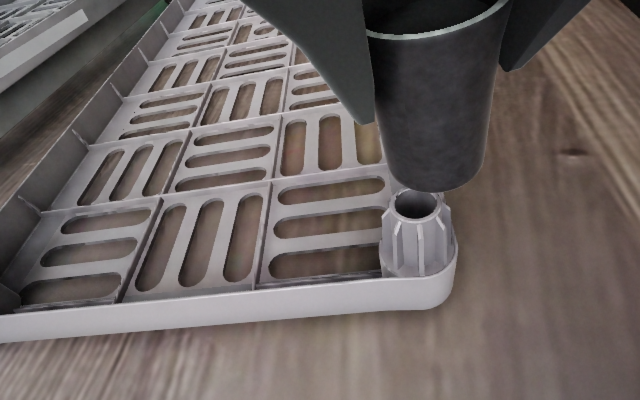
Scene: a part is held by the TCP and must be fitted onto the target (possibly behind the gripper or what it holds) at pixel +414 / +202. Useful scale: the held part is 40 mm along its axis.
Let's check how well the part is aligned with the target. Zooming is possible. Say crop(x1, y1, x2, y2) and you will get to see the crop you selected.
crop(230, 0, 620, 390)
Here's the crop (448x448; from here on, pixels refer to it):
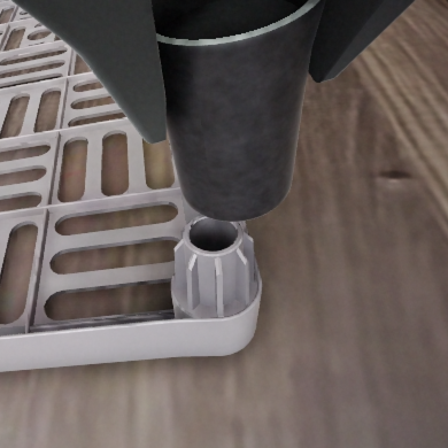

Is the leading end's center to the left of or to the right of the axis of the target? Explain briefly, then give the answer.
Leading end at (234, 184), target at (211, 232)
Gap along the axis ≈ 15.0 mm
Pushed straight on, it lands at (233, 232)
Its miss has a component of 21.7 px right
Scale that way ≈ 4.31 px/mm
Offset = 21.7 / 4.31 = 5.0 mm
Answer: right

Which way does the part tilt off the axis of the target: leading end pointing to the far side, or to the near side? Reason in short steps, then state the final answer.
Leading end at (234, 184)
30 mm back along its center line: (227, 56)
If it were straight, that would be at (236, 48)
The difference has a component of 6.2 px to the near side
At about 2.74 px/mm, that's 6.2 / 2.74 = 2.3 mm
Its rear end leans asin(2.3 / 30) = 4° that way, so its leading end points to the far side
Answer: far side

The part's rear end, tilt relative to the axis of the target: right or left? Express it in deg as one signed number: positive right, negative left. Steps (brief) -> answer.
Leading end at (234, 184)
30 mm back along its center line: (227, 56)
If it were straight, that would be at (236, 48)
The difference has a component of 9.1 px left
At about 6.32 px/mm, that's 9.1 / 6.32 = 1.4 mm
Its rear end leans asin(1.4 / 30) = 3° that way, so its leading end points right
Answer: -3

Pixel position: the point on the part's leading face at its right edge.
(291, 180)

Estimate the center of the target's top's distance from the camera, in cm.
10.9 cm
